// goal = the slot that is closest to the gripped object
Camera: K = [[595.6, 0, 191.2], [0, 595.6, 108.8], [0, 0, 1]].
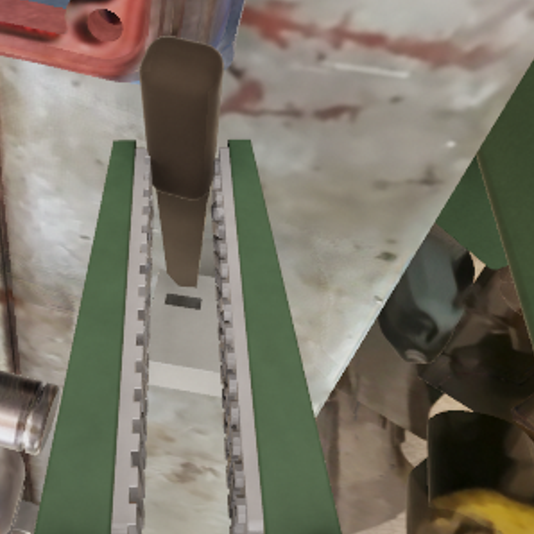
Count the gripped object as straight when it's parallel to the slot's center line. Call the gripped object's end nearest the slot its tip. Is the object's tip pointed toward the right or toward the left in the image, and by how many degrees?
Toward the left, 2°

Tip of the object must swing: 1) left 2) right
2

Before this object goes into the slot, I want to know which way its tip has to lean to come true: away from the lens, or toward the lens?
Toward the lens

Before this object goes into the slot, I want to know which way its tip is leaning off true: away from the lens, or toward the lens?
Away from the lens

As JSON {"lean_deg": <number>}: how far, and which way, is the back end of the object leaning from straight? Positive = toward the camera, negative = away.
{"lean_deg": 5}

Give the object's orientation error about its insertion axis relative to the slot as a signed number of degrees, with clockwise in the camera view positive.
6°

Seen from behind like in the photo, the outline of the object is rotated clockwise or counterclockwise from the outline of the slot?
clockwise

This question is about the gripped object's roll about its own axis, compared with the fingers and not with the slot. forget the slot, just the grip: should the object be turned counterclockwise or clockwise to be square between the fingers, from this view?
counterclockwise

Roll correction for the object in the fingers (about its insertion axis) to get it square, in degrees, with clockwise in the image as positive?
-17°
